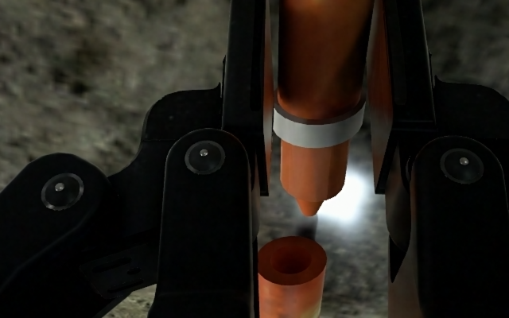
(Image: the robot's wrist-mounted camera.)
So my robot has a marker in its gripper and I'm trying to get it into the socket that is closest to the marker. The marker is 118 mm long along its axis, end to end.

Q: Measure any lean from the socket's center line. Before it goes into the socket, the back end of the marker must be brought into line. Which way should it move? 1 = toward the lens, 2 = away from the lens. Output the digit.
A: 2
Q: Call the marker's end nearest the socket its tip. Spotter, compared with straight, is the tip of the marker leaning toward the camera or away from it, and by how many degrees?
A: Away from the camera, 8°
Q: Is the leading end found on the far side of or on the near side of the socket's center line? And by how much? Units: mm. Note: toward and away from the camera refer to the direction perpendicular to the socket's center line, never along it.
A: 2.8 mm to the far side
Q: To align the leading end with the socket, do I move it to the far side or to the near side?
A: Near side
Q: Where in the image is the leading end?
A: (309, 210)
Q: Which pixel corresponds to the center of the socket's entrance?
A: (291, 259)
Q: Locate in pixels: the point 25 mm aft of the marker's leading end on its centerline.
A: (315, 136)
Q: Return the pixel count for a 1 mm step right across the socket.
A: 3.8
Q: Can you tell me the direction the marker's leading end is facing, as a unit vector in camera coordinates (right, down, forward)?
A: [0.02, 0.73, 0.68]
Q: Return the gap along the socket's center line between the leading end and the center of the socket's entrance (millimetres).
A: 15.2
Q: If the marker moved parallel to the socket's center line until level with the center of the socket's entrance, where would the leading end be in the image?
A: (306, 253)
